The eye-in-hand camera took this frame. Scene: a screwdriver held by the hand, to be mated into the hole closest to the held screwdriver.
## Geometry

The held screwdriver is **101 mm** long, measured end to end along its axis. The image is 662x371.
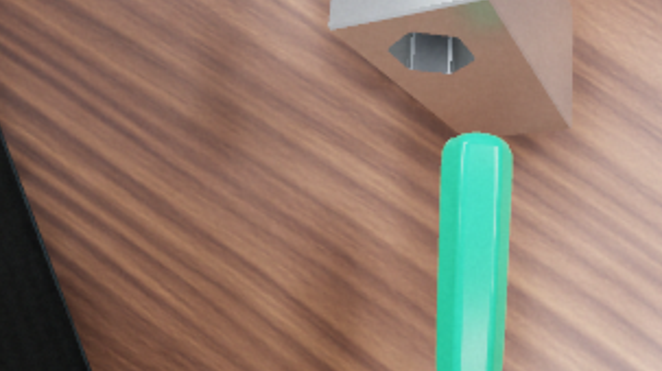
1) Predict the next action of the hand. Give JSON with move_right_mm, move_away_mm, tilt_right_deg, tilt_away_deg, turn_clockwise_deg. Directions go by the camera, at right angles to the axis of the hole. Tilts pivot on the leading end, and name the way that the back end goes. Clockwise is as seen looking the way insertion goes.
{"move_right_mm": -8.3, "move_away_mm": -1.8, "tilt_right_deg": 0, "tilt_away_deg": -3, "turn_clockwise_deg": 0}
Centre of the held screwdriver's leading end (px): (478, 136)
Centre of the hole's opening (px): (432, 54)
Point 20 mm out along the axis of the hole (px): (424, 171)
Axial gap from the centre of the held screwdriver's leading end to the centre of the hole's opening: 13.0 mm
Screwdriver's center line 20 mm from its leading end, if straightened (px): (472, 257)
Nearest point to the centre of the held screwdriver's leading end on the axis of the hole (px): (427, 129)
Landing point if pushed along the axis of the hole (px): (481, 63)
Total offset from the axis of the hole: 8.5 mm
